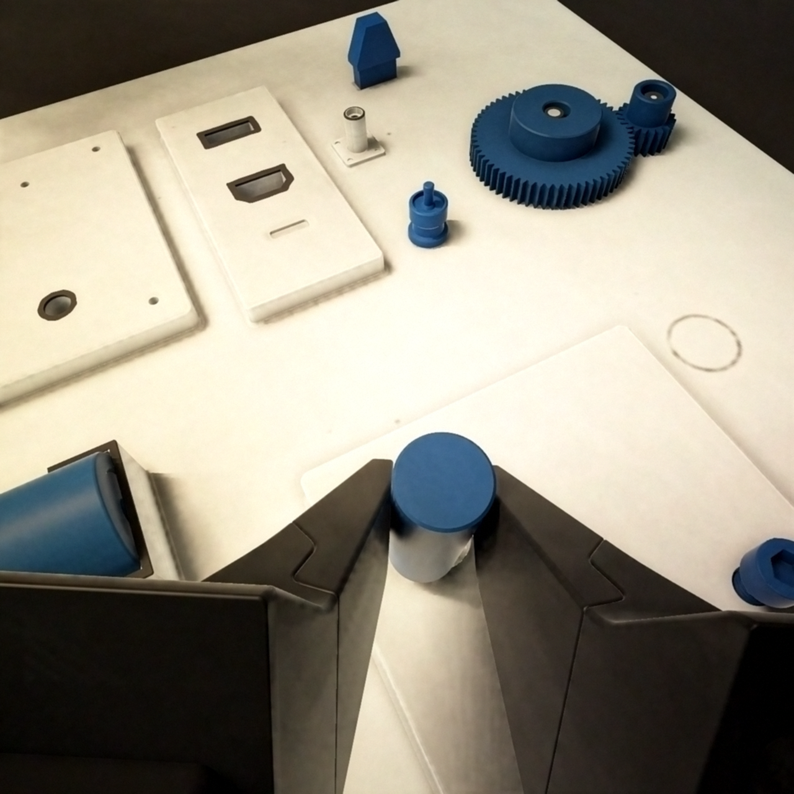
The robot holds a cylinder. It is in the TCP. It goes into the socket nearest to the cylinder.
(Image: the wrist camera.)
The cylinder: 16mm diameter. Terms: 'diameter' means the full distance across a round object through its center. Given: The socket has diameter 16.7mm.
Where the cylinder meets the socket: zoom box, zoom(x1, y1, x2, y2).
zoom(230, 370, 520, 660)
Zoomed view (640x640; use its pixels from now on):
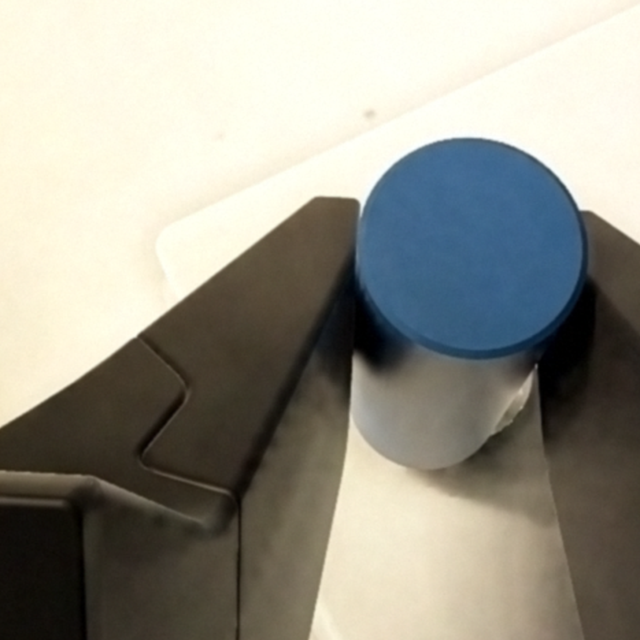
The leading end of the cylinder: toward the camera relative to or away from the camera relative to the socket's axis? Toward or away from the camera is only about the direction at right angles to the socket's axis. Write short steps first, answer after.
Leading end at (424, 390), socket at (455, 365)
Gap along the axis ≈ 7.5 mm
Pushed straight in, it lands at (424, 410)
Its miss has a component of 46.3 px toward the camera
Scale that way ≈ 9.01 px/mm
Offset = 46.3 / 9.01 = 5.1 mm
Answer: toward
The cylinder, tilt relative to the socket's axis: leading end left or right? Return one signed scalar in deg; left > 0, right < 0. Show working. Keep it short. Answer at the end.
Leading end at (424, 390)
30 mm back along its center line: (449, 314)
If it were straight, that would be at (424, 284)
The difference has a component of 26.5 px right
At about 12.09 px/mm, that's 26.5 / 12.09 = 2.2 mm
Its tail end leans asin(2.2 / 30) = 4° that way, so its leading end points left
Answer: +4
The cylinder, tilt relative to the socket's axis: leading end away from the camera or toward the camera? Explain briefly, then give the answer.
If it were straight, the cylinder would be seen about 17° from end-on
It's seen about 12° from end-on
Its tail end leans 17 - 12 = 5° toward the camera, so its leading end points away from the camera
Answer: away
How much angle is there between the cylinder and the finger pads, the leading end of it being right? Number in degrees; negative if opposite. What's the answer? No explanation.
0
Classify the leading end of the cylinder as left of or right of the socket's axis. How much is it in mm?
left, 3.2 mm
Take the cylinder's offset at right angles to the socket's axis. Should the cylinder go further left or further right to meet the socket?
right
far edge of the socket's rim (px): (457, 293)
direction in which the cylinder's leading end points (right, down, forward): [-0.03, 0.44, 0.90]
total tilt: 6°
